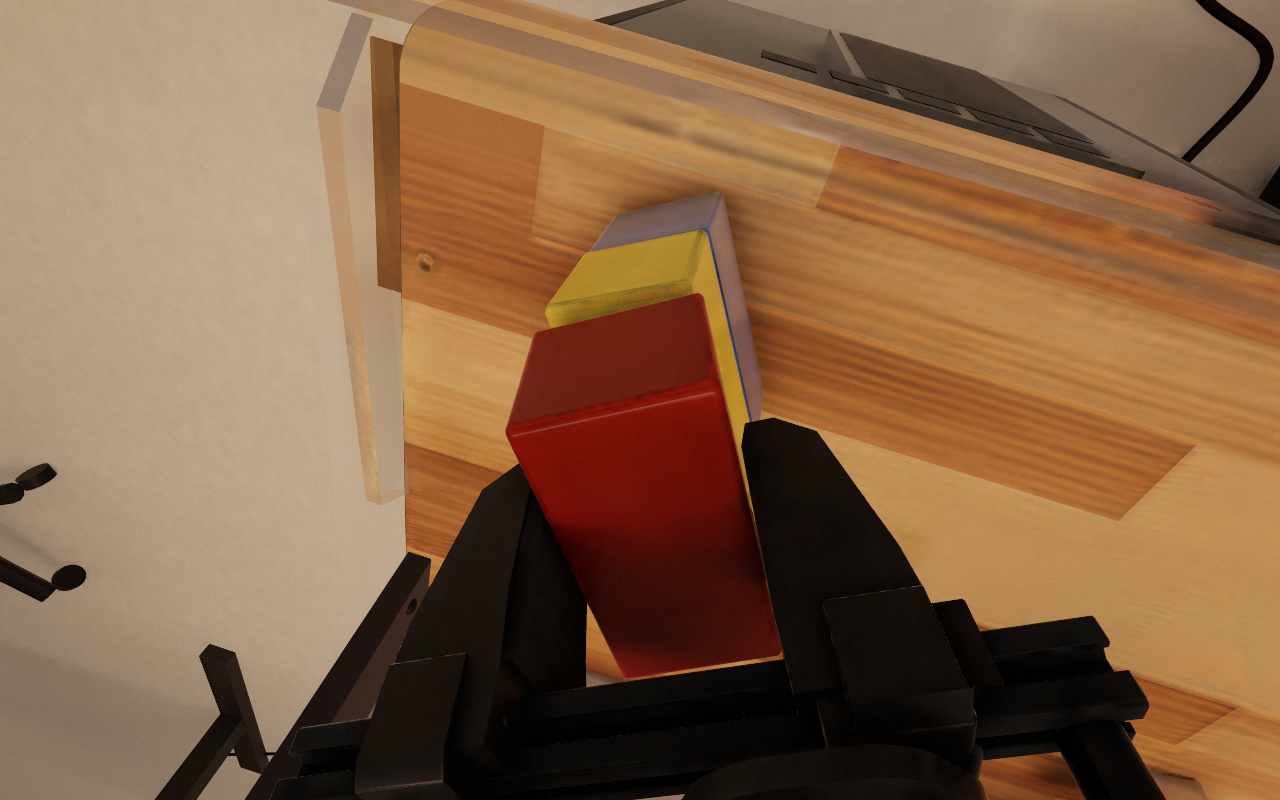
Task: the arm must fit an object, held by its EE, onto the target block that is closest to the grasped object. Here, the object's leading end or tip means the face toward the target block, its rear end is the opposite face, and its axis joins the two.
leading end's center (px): (658, 445)
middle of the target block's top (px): (654, 431)
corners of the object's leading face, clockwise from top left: (531, 329), (702, 288), (758, 537), (626, 561)
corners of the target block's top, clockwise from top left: (539, 309), (689, 282), (752, 534), (629, 540)
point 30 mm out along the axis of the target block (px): (620, 543)
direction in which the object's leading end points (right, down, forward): [0.00, -0.56, 0.83]
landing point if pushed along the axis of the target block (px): (662, 431)
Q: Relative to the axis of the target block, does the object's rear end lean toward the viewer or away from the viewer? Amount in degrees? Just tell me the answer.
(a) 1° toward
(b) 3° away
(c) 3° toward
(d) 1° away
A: c
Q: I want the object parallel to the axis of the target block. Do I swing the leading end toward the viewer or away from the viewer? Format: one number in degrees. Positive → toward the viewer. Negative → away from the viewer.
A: 3
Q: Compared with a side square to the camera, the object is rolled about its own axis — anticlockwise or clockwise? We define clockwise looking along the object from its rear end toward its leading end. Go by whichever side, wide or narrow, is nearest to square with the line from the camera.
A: anticlockwise
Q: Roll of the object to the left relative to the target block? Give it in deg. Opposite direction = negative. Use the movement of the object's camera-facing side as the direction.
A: -1
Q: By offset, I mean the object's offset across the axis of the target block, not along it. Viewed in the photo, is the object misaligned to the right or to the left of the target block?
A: Right
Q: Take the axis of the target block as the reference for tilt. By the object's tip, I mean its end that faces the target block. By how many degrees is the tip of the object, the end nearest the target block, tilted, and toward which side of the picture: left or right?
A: 11° to the left
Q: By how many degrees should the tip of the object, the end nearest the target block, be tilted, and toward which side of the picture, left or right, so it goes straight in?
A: 11° to the right
